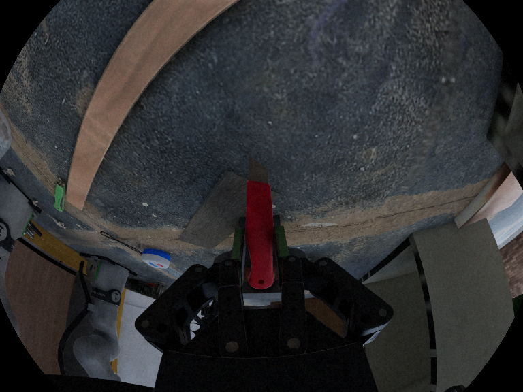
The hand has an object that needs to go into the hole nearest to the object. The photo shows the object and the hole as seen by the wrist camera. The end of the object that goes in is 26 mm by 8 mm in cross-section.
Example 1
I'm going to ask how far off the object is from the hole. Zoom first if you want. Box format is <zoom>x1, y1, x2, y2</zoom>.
<zoom>190, 210, 320, 340</zoom>
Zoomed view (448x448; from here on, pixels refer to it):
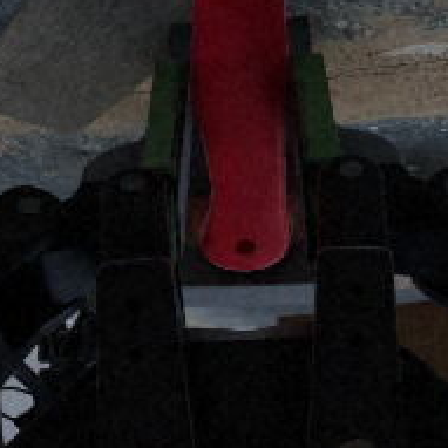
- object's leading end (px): [245, 263]
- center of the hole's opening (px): [243, 220]
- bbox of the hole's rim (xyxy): [193, 198, 294, 241]
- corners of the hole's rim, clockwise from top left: [194, 200], [292, 198], [294, 238], [193, 241]
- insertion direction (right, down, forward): [0.03, 0.61, 0.79]
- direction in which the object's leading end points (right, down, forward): [0.02, 0.88, 0.47]
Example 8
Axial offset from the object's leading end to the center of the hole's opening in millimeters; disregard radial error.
Hard to tell when looking along the axis: about 0 to 4 mm. A side view would help.
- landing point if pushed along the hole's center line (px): [245, 263]
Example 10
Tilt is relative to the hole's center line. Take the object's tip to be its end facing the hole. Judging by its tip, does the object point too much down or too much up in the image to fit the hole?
down
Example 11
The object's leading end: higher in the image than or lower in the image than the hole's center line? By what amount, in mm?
lower, 14.5 mm
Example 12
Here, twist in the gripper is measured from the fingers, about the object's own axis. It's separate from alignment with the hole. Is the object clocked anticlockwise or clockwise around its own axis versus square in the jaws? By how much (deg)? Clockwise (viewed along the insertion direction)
clockwise, 0.2°
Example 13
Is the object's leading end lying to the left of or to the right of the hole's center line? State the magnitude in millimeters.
right, 0.7 mm
